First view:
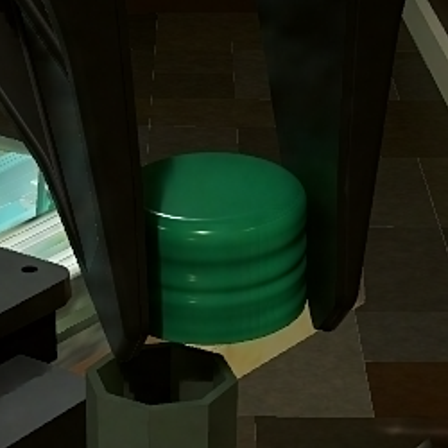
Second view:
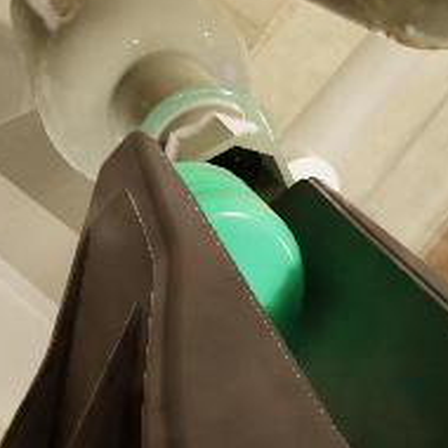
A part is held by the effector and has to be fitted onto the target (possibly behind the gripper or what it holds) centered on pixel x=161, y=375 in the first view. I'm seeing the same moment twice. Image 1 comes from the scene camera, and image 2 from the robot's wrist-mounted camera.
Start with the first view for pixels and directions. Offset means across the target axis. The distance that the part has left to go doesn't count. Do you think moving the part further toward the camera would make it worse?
No
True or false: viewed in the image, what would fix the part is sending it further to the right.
False
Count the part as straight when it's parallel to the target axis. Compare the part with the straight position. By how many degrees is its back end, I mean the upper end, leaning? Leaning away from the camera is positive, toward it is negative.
-3°
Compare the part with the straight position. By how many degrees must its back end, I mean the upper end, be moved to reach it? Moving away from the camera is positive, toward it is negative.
+3°
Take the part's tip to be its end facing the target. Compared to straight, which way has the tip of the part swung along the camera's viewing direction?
Away from the camera
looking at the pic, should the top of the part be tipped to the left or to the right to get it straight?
right
